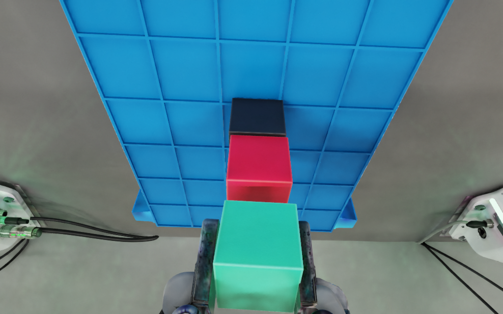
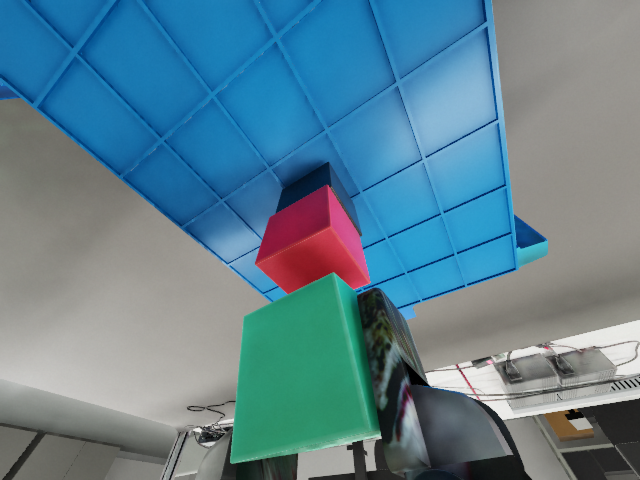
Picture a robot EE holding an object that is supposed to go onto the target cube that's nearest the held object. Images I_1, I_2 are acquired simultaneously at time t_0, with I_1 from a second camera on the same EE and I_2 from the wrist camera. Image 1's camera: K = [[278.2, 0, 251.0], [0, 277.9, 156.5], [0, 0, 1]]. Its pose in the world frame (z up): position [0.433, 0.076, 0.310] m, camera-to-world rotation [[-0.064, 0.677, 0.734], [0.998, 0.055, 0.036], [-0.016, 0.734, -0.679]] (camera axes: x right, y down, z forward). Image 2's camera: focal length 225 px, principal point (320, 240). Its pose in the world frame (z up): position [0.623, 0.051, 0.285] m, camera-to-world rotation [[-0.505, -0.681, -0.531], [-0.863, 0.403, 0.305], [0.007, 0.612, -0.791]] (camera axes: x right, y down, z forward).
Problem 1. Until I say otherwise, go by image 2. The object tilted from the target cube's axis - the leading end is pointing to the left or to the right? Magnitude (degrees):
8° left
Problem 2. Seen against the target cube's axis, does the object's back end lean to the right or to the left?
right
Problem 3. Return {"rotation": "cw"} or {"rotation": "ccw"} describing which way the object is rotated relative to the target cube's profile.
{"rotation": "ccw"}
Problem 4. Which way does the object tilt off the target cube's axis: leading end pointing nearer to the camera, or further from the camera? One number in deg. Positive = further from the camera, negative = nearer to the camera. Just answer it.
-8
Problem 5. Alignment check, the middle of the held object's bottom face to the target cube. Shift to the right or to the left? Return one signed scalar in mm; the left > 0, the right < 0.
1
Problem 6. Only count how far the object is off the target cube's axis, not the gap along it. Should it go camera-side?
Yes.
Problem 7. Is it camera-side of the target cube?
No.
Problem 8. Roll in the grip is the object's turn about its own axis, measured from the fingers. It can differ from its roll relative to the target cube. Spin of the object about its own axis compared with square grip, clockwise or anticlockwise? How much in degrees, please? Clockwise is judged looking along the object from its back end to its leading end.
1° clockwise
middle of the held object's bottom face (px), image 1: (259, 225)
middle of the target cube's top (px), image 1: (257, 200)
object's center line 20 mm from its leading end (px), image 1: (257, 259)
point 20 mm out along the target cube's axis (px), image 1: (257, 232)
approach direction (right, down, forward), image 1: [0.02, -0.73, 0.68]
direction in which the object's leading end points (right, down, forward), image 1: [0.05, -0.59, 0.81]
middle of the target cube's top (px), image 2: (314, 274)
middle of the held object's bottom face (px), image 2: (315, 313)
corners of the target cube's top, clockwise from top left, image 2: (252, 264), (330, 224), (372, 283), (303, 309)
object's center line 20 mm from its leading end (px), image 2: (324, 376)
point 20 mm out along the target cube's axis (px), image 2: (314, 317)
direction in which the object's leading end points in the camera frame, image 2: [-0.15, -0.71, 0.69]
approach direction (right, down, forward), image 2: [-0.01, -0.61, 0.79]
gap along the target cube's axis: 17 mm
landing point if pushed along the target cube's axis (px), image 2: (316, 277)
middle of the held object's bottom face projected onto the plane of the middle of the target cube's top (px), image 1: (259, 198)
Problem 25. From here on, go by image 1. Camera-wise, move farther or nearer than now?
Farther
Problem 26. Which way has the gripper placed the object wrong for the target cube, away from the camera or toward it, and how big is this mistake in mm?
Toward the camera, 2 mm.
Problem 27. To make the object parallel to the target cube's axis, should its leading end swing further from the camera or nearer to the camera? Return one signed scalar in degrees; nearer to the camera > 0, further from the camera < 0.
11
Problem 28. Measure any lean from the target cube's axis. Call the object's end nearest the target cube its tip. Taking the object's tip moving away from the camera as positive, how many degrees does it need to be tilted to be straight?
-11°
